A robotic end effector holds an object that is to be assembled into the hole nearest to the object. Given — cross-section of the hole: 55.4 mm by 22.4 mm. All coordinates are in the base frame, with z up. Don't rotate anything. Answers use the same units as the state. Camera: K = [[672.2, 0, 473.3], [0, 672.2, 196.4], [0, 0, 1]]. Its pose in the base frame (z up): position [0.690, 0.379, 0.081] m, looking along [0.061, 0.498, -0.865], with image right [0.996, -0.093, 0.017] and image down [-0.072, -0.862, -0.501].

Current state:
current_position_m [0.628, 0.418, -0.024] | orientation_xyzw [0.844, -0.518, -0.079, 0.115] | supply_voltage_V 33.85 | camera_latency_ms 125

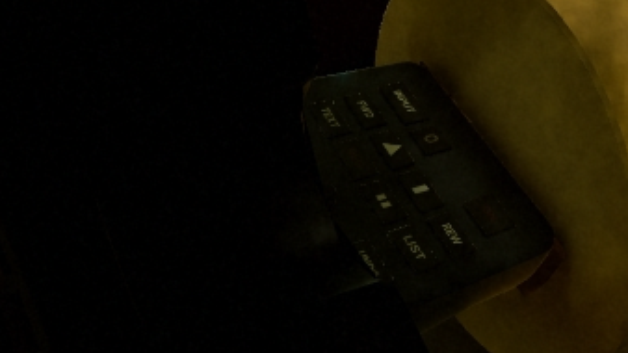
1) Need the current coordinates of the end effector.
[0.628, 0.418, -0.024]
